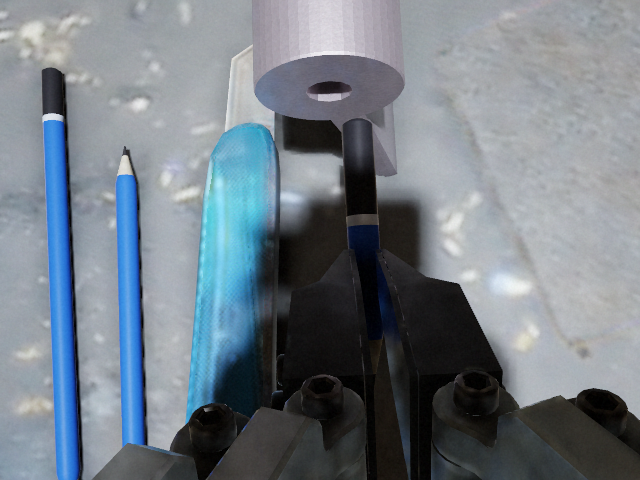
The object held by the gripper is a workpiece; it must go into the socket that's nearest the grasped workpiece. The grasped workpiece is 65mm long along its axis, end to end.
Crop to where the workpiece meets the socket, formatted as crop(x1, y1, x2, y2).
crop(270, 30, 470, 230)
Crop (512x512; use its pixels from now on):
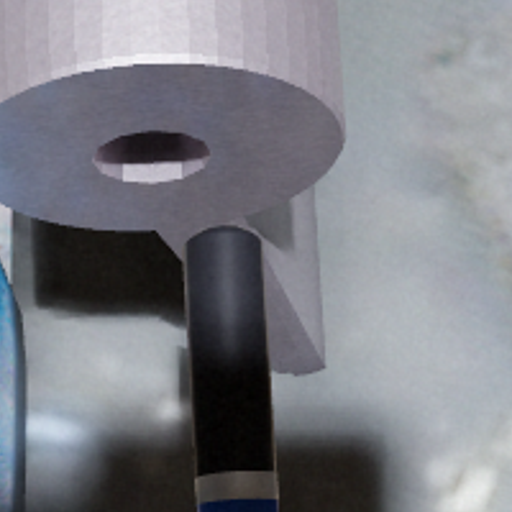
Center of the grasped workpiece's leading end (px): (221,228)
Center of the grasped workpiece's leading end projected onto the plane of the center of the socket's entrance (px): (218,169)
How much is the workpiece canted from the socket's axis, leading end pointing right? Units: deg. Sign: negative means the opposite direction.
0
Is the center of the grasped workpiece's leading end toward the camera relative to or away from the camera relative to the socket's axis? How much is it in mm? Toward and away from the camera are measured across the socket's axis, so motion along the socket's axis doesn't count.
3.4 mm away
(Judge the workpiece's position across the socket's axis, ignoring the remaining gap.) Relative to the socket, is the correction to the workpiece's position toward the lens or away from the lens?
Toward the lens
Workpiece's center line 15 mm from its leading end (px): (230,385)
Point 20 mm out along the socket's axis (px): (161,365)
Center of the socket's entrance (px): (151,157)
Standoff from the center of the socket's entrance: 5.9 mm
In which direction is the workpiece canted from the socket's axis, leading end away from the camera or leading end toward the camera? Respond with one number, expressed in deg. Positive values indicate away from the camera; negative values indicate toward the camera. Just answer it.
-6
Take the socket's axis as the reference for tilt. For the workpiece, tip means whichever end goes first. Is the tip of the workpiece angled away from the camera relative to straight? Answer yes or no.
no
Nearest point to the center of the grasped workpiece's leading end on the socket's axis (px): (154,218)
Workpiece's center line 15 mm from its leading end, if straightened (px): (229,382)
